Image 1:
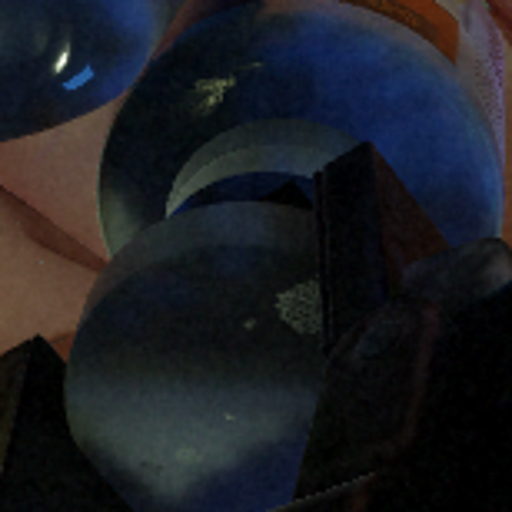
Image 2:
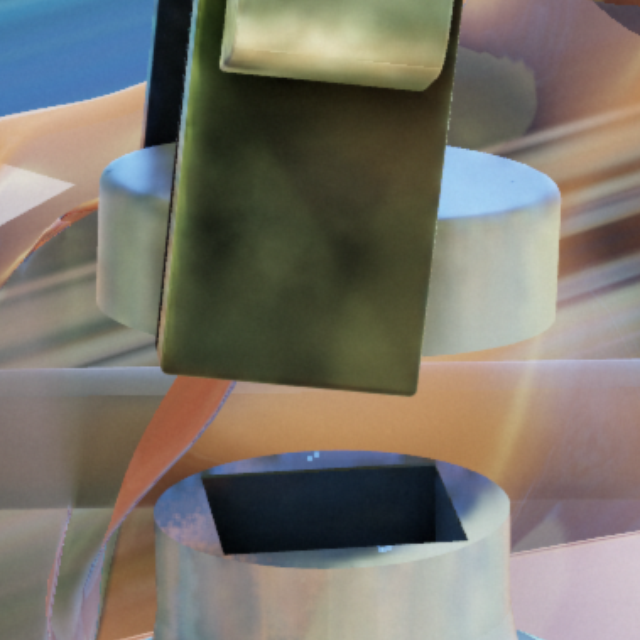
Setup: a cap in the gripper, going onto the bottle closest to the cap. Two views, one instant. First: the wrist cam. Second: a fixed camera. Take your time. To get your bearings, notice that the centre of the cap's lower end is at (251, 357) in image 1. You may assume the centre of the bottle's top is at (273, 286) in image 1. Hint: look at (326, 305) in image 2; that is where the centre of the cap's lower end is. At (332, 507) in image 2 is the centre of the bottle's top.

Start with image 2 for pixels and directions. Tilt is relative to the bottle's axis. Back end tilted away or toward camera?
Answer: away
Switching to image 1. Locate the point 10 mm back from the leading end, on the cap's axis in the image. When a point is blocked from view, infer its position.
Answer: (246, 402)
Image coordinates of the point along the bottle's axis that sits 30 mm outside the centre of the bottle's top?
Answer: (236, 410)
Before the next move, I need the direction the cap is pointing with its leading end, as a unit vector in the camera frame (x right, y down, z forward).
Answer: [0.05, -0.21, 0.98]
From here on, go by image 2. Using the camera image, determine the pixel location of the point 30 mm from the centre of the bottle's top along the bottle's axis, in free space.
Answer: (325, 175)
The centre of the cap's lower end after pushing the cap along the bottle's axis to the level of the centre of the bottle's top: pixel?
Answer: (329, 507)
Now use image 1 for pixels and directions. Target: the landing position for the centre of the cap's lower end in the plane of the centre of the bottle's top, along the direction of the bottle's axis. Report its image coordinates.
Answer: (272, 285)
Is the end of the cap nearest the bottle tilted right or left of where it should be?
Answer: left
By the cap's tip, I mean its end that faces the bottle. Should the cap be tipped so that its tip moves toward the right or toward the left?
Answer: Its tip should move toward the right.
